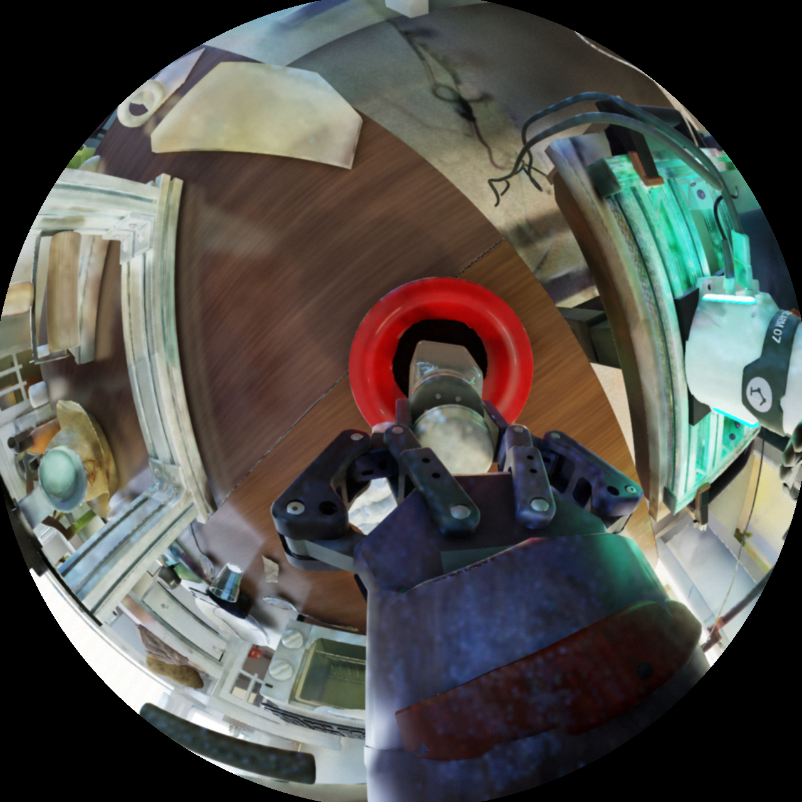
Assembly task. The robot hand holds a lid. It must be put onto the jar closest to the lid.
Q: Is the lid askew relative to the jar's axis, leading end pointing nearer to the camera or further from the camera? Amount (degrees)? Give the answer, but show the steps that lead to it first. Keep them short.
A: Leading end at [450, 444]
10 mm back along its center line: [453, 454]
If it were straight, that would be at [452, 453]
The difference has a component of 2.0 px further from the camera
At about 1.72 px/mm, that's 2.0 / 1.72 = 1.2 mm
Its rear end leans asin(1.2 / 10) = 7° that way, so its leading end points nearer to the camera
So: Nearer, 7°

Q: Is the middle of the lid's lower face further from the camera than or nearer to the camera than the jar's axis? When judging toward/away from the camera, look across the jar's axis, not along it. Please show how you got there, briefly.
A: Leading end at [450, 444], jar at [446, 415]
Gap along the axis ≈ 4.9 mm
Pushed straight on, it lands at [449, 440]
Its miss has a component of 25.0 px further from the camera
Scale that way ≈ 1.69 px/mm
Offset = 25.0 / 1.69 = 14.8 mm
So: Further
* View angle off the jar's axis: 22°
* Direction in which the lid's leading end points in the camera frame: [-0.01, -0.41, 0.91]
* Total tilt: 8°
